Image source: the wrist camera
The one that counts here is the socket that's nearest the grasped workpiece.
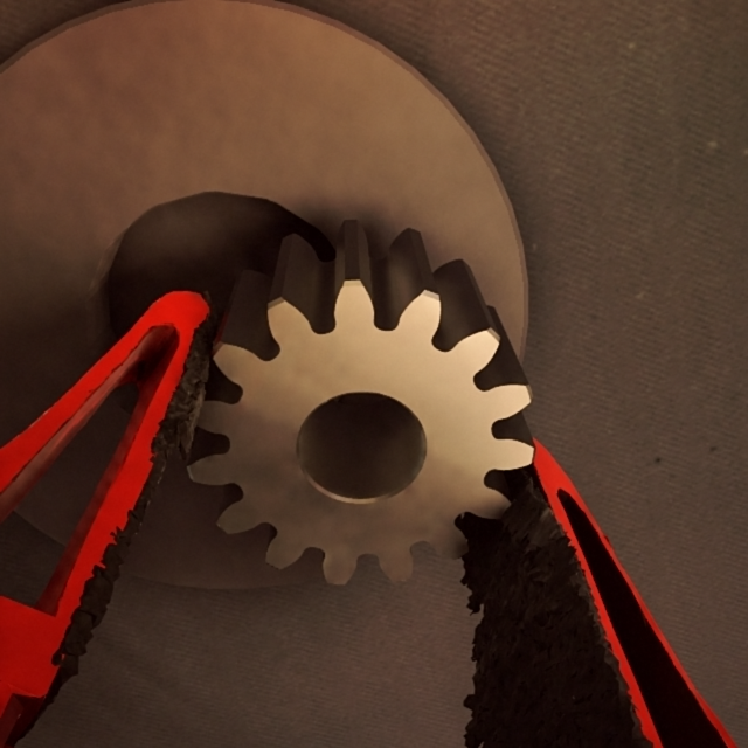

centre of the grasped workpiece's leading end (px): [358, 359]
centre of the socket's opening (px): [226, 330]
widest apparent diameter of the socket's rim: 278 px
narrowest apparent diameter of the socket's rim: 259 px
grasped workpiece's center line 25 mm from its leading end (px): [361, 448]
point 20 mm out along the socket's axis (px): [213, 374]
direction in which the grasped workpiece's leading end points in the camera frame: [-0.03, -0.44, 0.90]
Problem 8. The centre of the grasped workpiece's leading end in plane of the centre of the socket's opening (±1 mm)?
no
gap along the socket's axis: 12.6 mm
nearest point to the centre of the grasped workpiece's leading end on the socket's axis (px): [218, 356]
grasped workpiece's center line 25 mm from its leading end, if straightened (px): [370, 429]
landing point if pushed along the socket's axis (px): [353, 333]
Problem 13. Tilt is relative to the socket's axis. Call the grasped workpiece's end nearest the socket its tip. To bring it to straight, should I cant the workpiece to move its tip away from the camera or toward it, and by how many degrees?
Tip away from the camera, 6°
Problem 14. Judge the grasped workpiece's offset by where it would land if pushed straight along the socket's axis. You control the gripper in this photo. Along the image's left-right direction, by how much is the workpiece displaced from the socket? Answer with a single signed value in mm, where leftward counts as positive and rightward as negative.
-20.3 mm
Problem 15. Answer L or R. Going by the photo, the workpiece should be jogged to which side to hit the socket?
L
